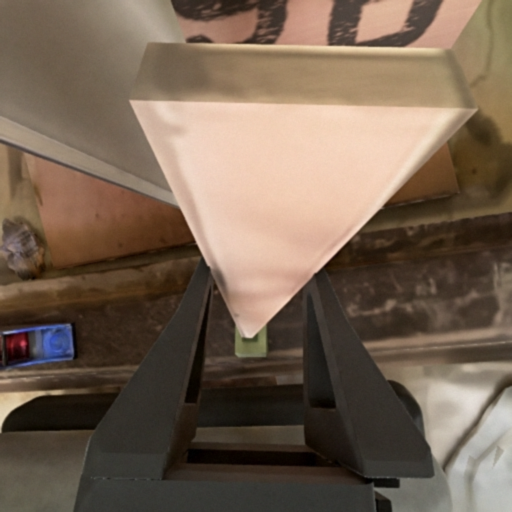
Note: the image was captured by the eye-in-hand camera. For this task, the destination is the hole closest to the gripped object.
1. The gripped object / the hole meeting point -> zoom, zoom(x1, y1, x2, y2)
zoom(200, 280, 300, 380)
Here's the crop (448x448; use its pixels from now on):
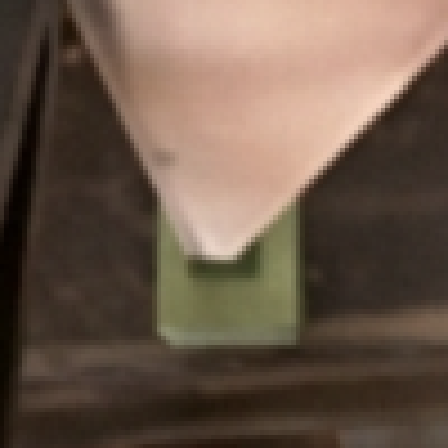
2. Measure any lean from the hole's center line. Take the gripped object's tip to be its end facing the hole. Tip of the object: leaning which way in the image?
Left
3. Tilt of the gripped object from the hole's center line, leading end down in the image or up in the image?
Down
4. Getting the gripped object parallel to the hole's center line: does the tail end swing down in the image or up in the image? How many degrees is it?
2.7° down
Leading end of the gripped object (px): x=213, y=210
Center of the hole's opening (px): x=223, y=231
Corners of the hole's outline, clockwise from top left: x=188, y=187, x=257, y=186, x=258, y=277, x=187, y=278
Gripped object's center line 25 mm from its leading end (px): x=219, y=178
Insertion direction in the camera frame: [0.02, 0.39, 0.92]
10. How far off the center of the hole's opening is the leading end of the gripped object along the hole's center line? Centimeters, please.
Unclear from nearly end-on: probably 1.40 to 4.30 cm. A side view would settle it.
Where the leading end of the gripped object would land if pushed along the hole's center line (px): x=219, y=233
